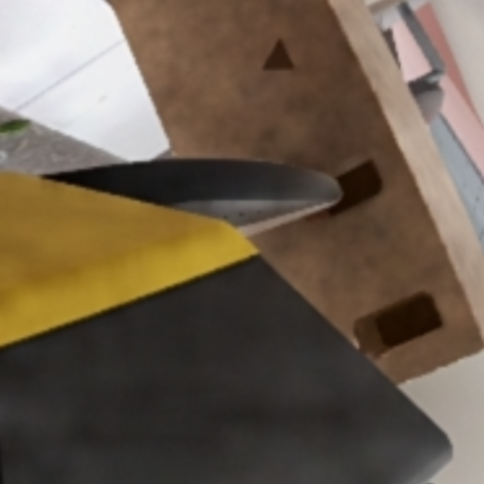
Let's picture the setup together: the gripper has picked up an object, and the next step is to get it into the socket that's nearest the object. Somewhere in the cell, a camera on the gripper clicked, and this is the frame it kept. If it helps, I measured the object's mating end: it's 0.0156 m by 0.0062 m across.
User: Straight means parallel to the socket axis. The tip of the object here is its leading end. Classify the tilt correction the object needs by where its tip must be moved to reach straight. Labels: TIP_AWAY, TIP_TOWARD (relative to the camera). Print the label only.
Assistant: TIP_AWAY

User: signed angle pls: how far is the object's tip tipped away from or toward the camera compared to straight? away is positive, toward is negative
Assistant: -20°

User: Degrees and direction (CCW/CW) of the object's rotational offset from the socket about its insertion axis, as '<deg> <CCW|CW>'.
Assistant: 6 CCW

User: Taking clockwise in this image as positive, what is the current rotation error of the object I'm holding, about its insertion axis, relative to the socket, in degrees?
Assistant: -6°

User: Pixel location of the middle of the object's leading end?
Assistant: x=335, y=189

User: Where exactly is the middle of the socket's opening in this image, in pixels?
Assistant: x=338, y=188

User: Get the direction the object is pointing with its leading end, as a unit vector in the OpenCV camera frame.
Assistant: [0.83, -0.07, 0.55]

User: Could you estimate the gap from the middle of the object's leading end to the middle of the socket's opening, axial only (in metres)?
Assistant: 0.002 m

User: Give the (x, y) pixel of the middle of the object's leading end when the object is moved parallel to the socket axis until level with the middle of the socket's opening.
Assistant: x=338, y=189

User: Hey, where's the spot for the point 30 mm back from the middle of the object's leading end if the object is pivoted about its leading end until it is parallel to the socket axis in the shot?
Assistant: x=278, y=192
